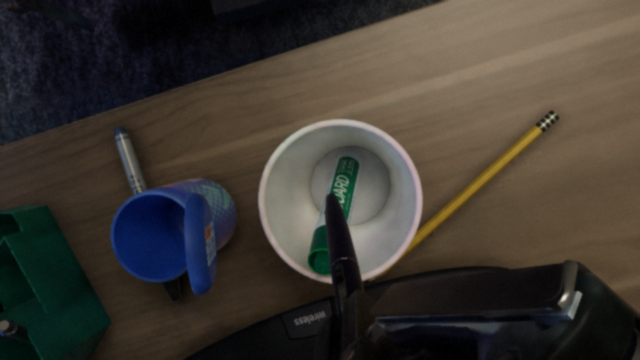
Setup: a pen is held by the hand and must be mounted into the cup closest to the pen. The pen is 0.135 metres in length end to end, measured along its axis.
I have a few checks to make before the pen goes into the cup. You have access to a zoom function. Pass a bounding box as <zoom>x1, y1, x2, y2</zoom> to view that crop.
<zoom>200, 20, 500, 320</zoom>
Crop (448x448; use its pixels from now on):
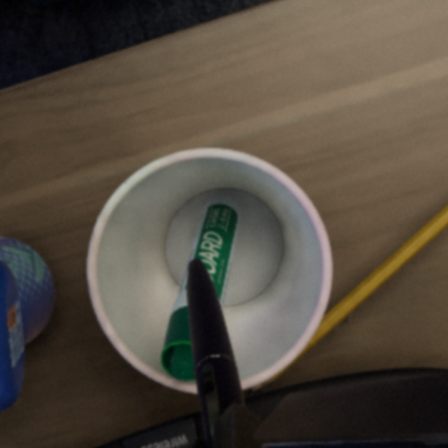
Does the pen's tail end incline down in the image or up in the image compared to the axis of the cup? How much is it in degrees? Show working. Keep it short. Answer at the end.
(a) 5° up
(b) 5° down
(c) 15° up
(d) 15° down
Leading end at (196, 265)
50 mm back along its center line: (209, 335)
If it were straight, that would be at (180, 287)
The difference has a component of 48.8 px down in the image
At about 3.67 px/mm, that's 48.8 / 3.67 = 13.3 mm
Its tail end leans asin(13.3 / 50) = 15° that way, so its leading end points up in the image
Final answer: d
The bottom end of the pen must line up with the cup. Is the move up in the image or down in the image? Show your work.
Leading end at (196, 265), cup at (207, 273)
Gap along the axis ≈ 27.7 mm
Pushed straight in, it lands at (202, 256)
Its miss has a component of 16.2 px up in the image
Scale that way ≈ 2.76 px/mm
Offset = 16.2 / 2.76 = 5.9 mm
Final answer: down
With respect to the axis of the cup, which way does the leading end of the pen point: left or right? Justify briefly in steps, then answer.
Leading end at (196, 265)
50 mm back along its center line: (209, 335)
If it were straight, that would be at (180, 287)
The difference has a component of 28.3 px right
At about 3.7 px/mm, that's 28.3 / 3.7 = 7.6 mm
Its tail end leans asin(7.6 / 50) = 9° that way, so its leading end points left
Final answer: left
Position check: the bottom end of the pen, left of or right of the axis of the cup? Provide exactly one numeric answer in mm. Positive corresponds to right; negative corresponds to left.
-1.7
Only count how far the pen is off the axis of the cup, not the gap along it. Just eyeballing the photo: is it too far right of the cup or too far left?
It's too far left.
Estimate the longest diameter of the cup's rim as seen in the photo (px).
229
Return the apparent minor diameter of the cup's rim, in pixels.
225
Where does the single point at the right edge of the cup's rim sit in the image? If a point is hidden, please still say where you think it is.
(324, 274)
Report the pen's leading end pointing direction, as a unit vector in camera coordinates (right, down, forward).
[-0.05, -0.35, 0.94]
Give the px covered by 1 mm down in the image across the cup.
2.8
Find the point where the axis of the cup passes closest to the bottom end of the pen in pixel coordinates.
(201, 283)
